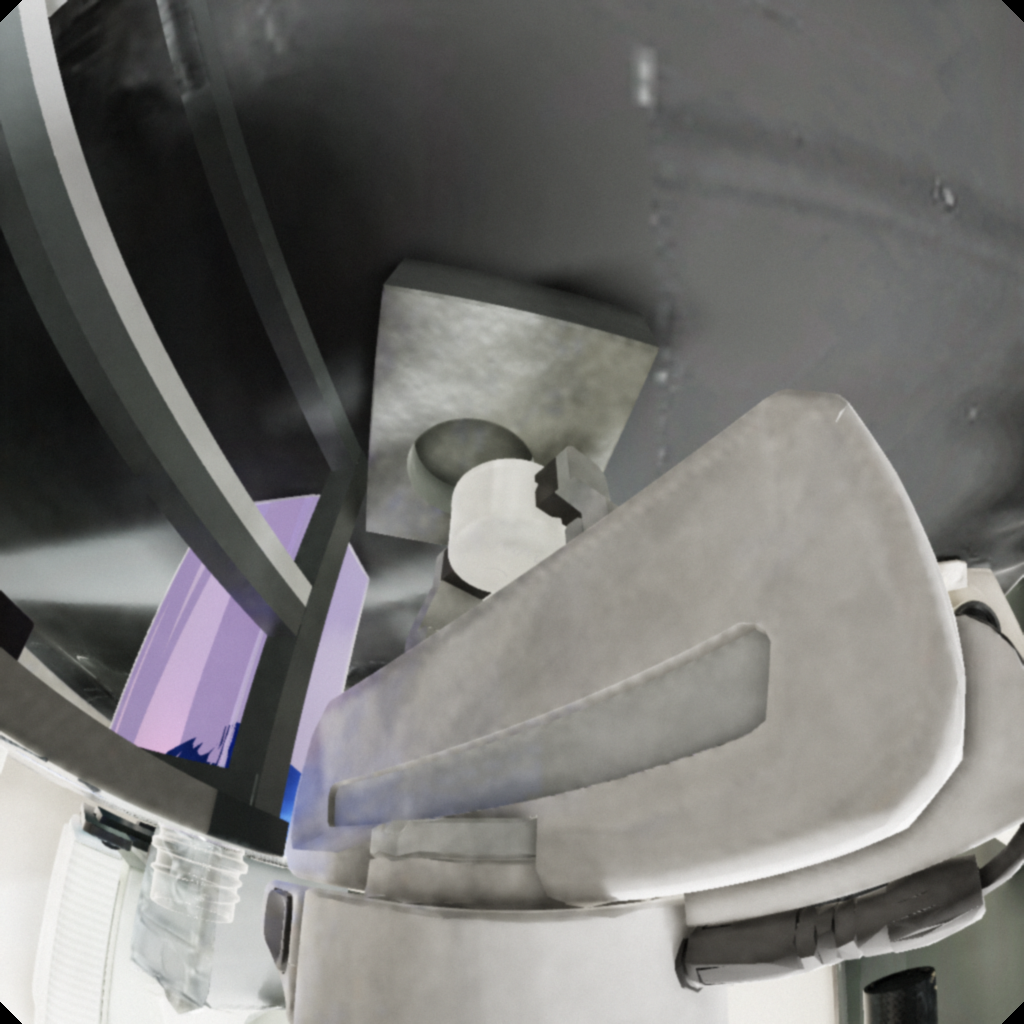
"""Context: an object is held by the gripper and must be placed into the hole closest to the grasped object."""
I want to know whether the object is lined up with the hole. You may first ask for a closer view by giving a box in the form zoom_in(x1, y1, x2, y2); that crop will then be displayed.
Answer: zoom_in(400, 310, 720, 630)
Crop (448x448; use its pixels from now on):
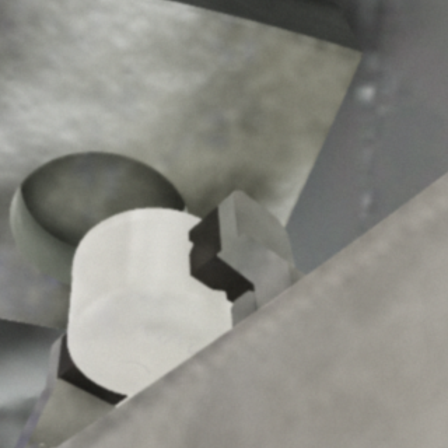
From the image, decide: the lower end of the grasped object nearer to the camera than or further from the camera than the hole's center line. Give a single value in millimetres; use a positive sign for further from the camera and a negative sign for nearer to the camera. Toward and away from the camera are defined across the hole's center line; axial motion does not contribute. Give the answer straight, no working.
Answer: 7.4
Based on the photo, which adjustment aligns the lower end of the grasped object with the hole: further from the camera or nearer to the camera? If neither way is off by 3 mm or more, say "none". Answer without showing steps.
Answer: nearer
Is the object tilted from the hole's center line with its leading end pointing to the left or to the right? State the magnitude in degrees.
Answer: 0 deg
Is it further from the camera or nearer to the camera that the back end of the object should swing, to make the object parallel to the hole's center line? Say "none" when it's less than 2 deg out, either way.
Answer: none
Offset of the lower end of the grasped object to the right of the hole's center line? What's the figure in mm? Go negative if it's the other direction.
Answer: 14.6
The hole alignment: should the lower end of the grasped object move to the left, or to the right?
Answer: left
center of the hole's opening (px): (98, 226)
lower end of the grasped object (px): (154, 271)
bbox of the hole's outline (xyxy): [9, 151, 189, 290]
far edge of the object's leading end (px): (148, 325)
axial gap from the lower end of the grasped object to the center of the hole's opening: 6.6 mm
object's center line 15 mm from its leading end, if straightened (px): (153, 315)
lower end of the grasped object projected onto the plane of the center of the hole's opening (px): (155, 253)
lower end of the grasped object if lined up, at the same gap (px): (96, 244)
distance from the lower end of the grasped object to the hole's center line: 16.4 mm
